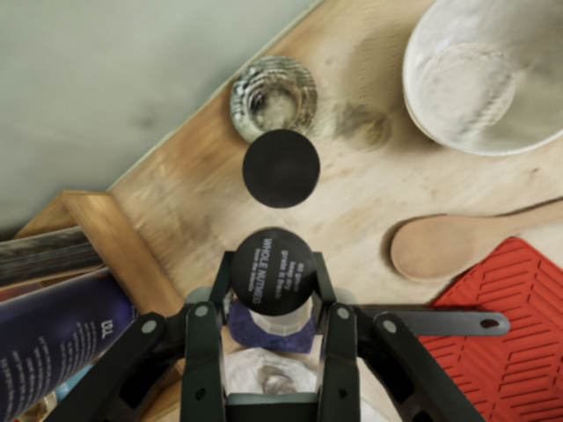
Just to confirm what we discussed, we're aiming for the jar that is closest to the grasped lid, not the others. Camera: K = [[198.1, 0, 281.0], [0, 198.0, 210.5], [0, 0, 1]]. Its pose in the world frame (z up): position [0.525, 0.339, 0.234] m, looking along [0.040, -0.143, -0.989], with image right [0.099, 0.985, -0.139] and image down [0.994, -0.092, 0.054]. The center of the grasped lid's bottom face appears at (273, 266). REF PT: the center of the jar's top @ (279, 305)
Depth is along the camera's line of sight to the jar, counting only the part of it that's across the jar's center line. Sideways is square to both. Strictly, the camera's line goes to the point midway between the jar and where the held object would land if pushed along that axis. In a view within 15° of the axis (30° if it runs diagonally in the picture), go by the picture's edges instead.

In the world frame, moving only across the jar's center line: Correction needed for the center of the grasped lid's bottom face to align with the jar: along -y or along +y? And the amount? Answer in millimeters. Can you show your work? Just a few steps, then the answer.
Move right ≈ 12.8 mm, along [0.44, 0.90, 0.00]
Move to the far side ≈ 27.2 mm, along [0.90, -0.44, 0.00]
y: 12.8 × 0.9 + 27.2 × -0.44 = -0.4 mm
=> -y, 0.4 mm
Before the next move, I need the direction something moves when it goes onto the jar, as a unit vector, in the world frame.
[0.00, 0.00, -1.00]
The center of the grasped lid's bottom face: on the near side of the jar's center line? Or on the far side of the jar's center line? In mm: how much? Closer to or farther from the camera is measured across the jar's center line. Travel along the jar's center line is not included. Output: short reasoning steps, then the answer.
Leading end at (273, 266), jar at (279, 305)
Gap along the axis ≈ 8.6 mm
Pushed straight on, it lands at (275, 261)
Its miss has a component of 38.4 px to the near side
Scale that way ≈ 1.41 px/mm
Offset = 38.4 / 1.41 = 27.2 mm
=> near side, 27.2 mm
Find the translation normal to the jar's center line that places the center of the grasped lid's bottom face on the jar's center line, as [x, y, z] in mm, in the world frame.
[30.0, -0.5, 0.0]
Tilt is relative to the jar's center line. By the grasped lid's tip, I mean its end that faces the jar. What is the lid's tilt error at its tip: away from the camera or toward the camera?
The tip is off by 6° away from the camera.
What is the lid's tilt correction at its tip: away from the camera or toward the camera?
The tip needs 6° toward the camera.
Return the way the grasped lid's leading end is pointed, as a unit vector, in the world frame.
[0.01, -0.21, -0.98]
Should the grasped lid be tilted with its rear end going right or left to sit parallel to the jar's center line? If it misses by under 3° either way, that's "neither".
left
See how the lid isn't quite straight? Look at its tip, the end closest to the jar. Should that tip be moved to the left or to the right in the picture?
Right
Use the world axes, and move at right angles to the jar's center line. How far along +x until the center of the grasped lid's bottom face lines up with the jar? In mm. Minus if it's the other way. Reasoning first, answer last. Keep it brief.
Move right ≈ 12.8 mm, along [0.44, 0.90, 0.00]
Move to the far side ≈ 27.2 mm, along [0.90, -0.44, 0.00]
x: 12.8 × 0.44 + 27.2 × 0.9 = 30.1 mm
=> 30.1
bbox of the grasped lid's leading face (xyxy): [233, 226, 312, 305]
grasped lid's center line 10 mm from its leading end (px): (273, 271)
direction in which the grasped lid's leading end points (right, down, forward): [-0.07, -0.02, 1.00]
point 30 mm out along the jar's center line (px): (271, 334)
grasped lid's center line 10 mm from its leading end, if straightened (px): (270, 271)
